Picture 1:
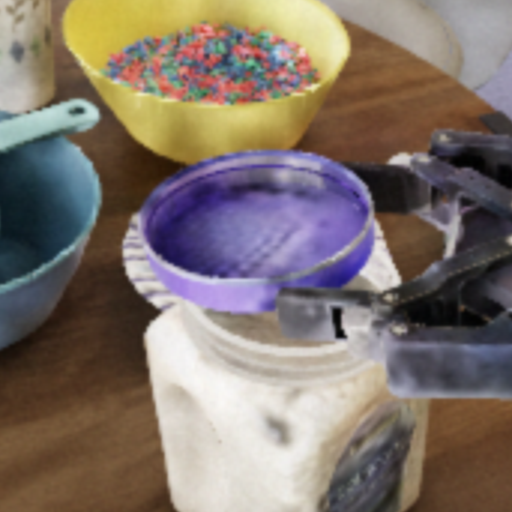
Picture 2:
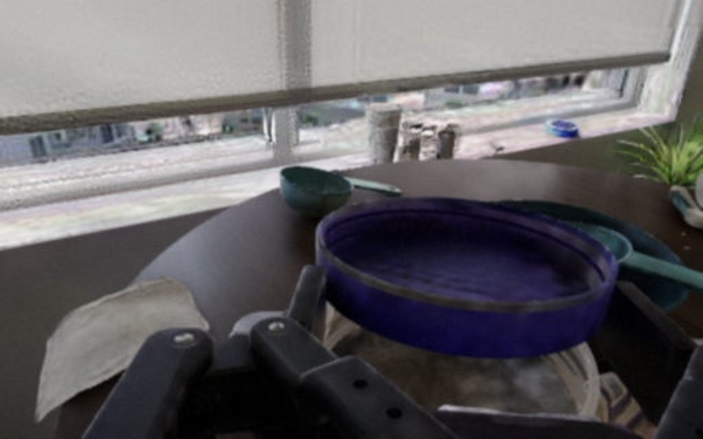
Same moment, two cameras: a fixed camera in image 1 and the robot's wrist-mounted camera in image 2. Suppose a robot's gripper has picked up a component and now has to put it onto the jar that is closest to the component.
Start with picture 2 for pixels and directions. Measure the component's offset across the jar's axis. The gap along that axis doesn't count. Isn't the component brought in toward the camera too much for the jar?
No

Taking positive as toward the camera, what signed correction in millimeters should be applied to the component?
+12 mm

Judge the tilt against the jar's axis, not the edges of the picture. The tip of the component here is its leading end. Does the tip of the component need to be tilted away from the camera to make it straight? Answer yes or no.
yes
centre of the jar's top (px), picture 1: (293, 278)
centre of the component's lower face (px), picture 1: (264, 244)
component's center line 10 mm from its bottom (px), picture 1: (259, 224)
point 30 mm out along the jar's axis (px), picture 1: (292, 220)
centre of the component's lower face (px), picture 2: (454, 283)
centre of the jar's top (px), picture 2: (450, 340)
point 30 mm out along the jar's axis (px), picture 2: (461, 261)
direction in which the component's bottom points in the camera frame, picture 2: [-0.05, 0.95, 0.31]
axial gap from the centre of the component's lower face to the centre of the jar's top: 14 mm
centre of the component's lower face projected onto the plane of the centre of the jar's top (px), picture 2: (449, 318)
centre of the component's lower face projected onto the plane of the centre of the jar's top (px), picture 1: (265, 272)
